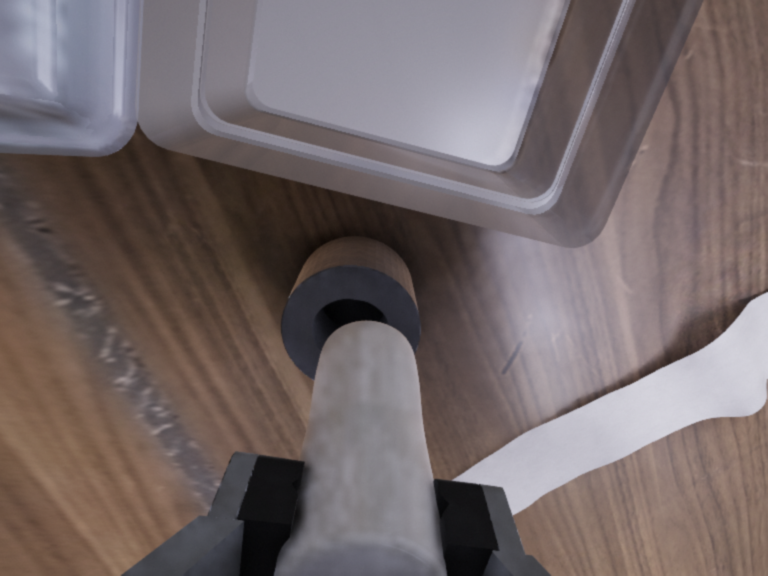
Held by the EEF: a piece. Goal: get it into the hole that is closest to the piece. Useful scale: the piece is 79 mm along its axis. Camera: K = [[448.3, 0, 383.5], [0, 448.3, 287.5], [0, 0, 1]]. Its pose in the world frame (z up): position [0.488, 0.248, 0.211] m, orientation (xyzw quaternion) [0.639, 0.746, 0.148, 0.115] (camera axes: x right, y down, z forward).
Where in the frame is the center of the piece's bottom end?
(367, 357)
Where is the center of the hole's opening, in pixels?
(351, 332)
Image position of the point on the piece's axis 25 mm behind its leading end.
(366, 403)
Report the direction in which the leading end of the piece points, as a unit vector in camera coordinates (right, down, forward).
[-0.02, -0.39, 0.92]
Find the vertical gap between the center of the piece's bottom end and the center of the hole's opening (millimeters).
34.6
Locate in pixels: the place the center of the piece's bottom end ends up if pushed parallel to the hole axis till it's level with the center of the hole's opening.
(369, 314)
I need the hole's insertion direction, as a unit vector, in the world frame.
[0.00, 0.00, -1.00]
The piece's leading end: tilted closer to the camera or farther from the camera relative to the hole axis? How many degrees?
1 deg closer
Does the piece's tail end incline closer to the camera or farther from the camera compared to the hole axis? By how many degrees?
1 deg farther
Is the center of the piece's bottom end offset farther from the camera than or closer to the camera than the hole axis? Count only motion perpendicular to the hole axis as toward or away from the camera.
Closer
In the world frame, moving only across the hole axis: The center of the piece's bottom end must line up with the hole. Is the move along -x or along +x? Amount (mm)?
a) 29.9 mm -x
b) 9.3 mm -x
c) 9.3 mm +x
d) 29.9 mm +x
c
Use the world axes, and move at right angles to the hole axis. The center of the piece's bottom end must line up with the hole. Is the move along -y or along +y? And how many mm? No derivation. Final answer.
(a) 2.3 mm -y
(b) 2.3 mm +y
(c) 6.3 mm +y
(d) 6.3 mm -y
d
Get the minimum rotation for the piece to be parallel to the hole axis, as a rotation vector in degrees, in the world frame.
[0, -1, 0]
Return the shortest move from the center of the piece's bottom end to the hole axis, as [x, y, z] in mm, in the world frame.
[9.3, -6.3, 0.0]
